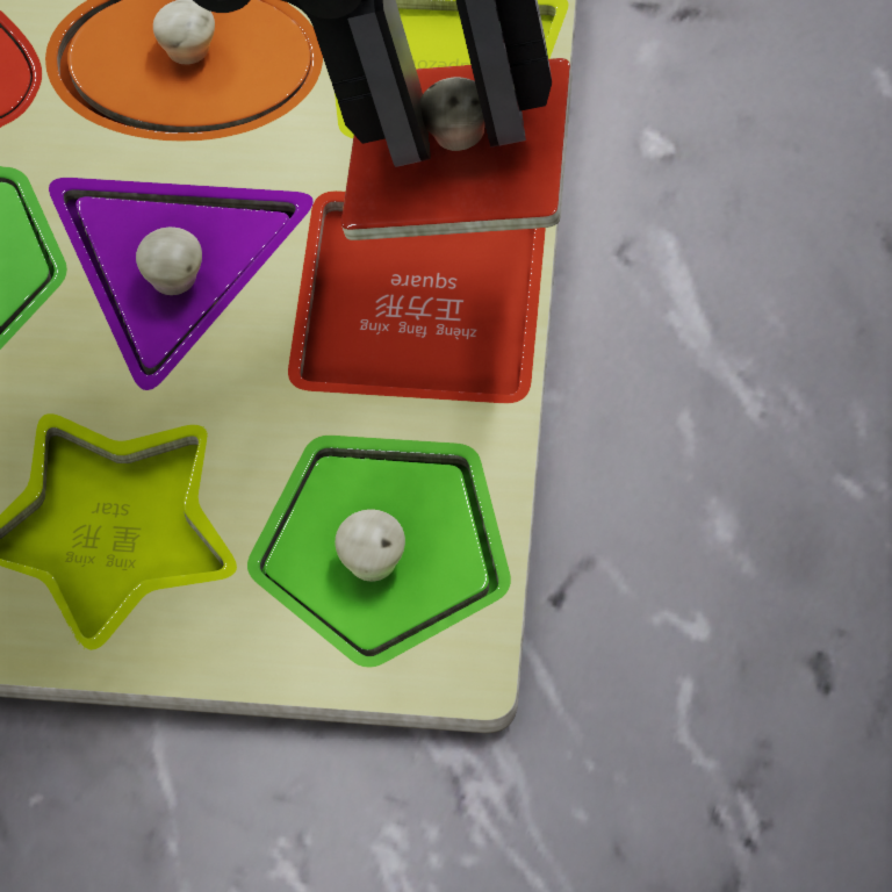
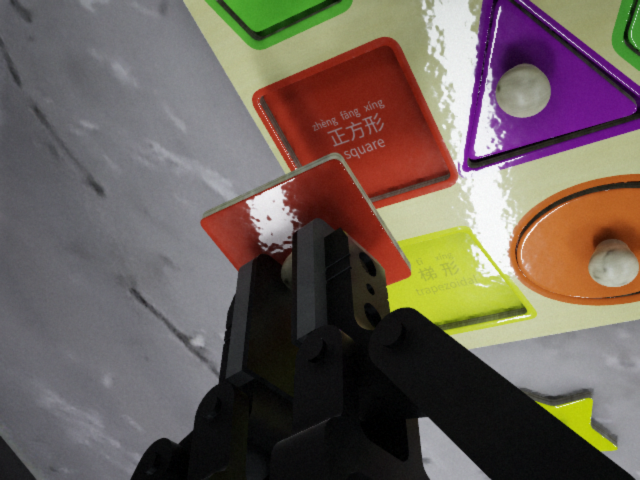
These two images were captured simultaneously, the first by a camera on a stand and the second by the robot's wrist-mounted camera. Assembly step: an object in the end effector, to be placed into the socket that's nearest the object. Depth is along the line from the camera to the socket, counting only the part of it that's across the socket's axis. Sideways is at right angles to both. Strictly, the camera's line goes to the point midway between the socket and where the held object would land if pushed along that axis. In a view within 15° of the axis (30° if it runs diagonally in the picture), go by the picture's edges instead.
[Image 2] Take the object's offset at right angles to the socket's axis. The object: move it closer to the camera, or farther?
Closer

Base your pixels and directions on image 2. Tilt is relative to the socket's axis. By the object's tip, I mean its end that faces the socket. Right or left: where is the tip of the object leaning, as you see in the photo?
left

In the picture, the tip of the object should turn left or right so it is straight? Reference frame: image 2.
right
